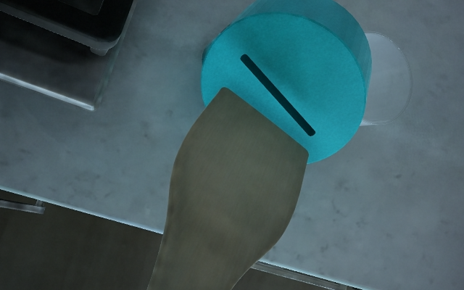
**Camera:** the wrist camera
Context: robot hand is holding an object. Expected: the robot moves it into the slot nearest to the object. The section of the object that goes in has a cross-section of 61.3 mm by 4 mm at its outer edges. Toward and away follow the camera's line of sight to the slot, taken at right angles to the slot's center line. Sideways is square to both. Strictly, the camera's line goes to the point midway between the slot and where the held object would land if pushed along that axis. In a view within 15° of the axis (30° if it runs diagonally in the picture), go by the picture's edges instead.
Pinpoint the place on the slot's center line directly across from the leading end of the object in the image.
(270, 112)
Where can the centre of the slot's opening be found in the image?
(278, 96)
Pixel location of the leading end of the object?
(266, 119)
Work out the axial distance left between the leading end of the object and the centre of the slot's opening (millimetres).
19.8
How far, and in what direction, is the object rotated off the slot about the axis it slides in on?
10 degrees counterclockwise
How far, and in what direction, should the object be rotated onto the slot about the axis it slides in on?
10 degrees clockwise
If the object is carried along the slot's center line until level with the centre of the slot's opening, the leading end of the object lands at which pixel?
(275, 103)
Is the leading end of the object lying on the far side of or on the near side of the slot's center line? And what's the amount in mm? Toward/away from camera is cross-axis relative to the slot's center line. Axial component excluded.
4.8 mm to the far side
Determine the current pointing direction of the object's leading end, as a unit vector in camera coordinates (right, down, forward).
[0.30, -0.54, 0.79]
